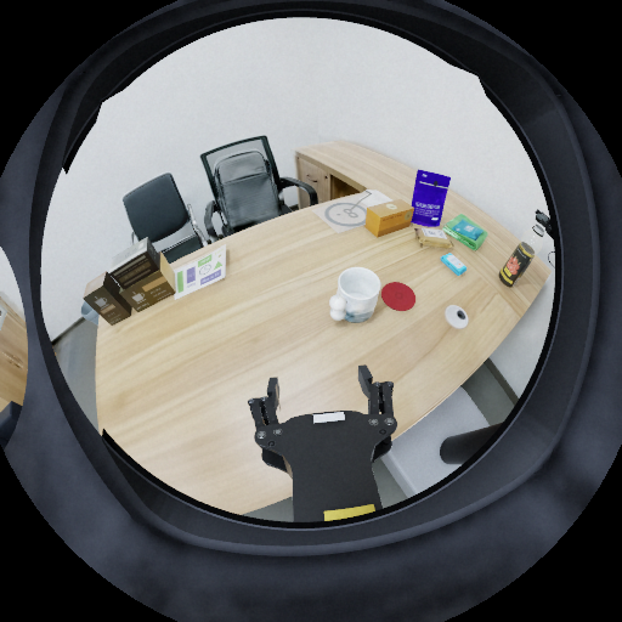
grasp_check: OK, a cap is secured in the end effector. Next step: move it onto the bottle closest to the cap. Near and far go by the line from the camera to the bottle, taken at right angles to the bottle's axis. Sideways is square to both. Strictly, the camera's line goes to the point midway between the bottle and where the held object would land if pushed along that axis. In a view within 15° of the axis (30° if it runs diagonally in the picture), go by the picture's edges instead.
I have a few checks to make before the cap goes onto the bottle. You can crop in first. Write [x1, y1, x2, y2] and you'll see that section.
[460, 170, 590, 300]
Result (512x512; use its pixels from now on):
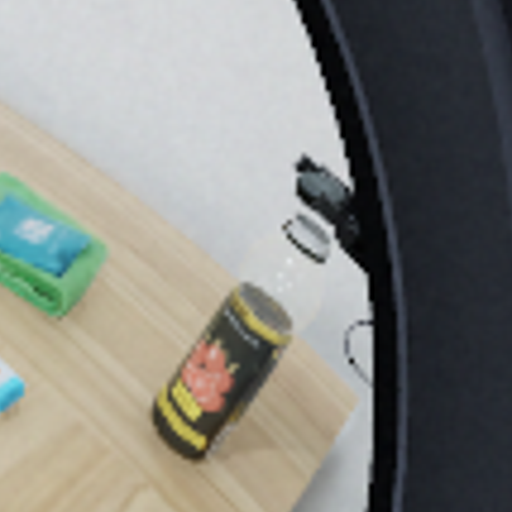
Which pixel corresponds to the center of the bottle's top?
(313, 228)
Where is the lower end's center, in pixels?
(318, 200)
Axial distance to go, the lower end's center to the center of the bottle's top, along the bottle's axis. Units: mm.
Unclear from this far: roughly 0 to 34 mm. A closer look would settle it.
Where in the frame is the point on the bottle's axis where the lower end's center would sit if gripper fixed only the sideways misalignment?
(325, 208)
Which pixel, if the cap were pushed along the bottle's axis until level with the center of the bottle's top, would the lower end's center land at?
(307, 220)
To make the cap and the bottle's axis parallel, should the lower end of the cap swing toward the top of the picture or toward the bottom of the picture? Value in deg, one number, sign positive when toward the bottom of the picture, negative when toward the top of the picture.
-13.3
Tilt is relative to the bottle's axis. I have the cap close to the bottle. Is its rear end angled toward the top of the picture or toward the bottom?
Top
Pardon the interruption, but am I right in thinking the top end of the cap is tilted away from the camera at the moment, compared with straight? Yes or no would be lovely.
No
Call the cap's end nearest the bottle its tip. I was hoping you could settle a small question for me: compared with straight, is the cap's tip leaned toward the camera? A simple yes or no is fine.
No
